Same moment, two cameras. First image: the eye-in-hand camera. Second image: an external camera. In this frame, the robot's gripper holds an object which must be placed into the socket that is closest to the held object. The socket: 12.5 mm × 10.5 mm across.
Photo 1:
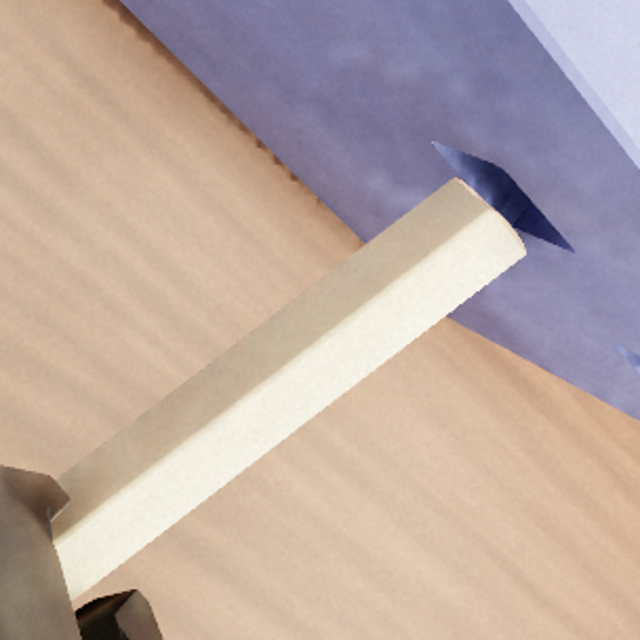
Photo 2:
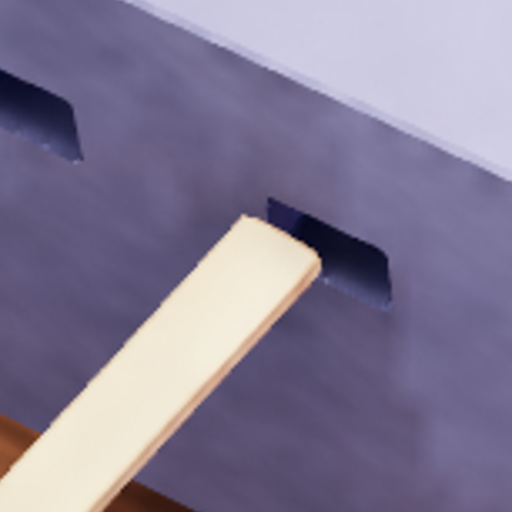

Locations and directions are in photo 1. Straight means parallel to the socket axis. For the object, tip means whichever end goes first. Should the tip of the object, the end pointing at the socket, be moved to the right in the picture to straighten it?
No
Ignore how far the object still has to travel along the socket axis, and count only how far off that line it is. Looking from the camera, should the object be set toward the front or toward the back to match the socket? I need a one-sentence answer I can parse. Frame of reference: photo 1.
It should be set toward the back.
